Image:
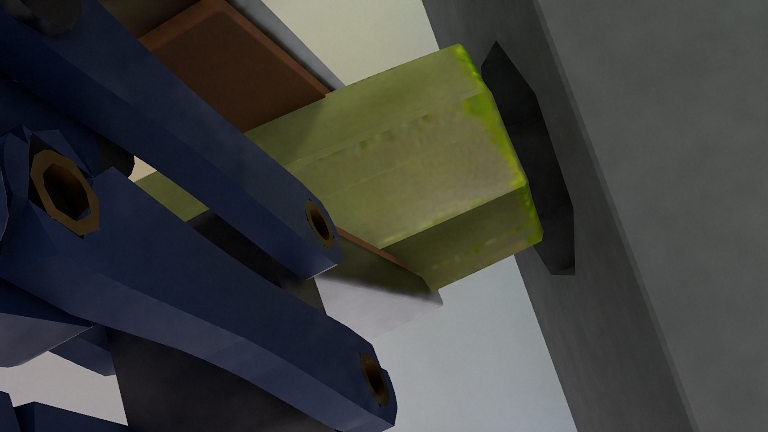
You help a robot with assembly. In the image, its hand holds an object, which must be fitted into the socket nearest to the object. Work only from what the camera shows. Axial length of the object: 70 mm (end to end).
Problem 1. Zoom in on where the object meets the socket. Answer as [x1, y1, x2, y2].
[220, 0, 650, 430]
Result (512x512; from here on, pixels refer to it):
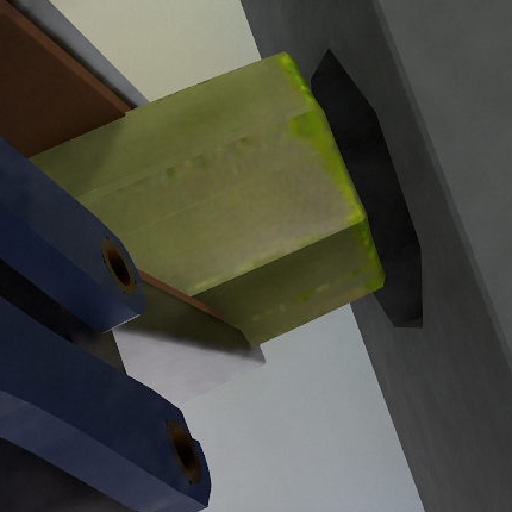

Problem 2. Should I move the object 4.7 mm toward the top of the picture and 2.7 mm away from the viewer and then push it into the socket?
Not yet. That move goes the wrong way. Tilt the object's rear end 4° toward the top of the picture and 8° toward the viewer, pivoting on its leading end. Shift the object 4.7 mm toward the bottom of the picture and 2.7 mm away from the viewer. Then push it straight in.

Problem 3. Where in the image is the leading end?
(335, 169)

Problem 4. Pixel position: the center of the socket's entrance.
(360, 193)

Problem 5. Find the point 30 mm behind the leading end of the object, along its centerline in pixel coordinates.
(155, 245)

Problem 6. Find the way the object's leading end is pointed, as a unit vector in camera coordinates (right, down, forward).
[0.92, -0.39, -0.07]

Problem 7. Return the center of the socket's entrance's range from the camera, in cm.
15.9 cm

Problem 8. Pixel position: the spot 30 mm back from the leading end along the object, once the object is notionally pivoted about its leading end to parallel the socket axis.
(149, 231)

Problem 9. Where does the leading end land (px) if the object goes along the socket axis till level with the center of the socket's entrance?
(355, 162)

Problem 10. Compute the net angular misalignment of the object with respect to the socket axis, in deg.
9°
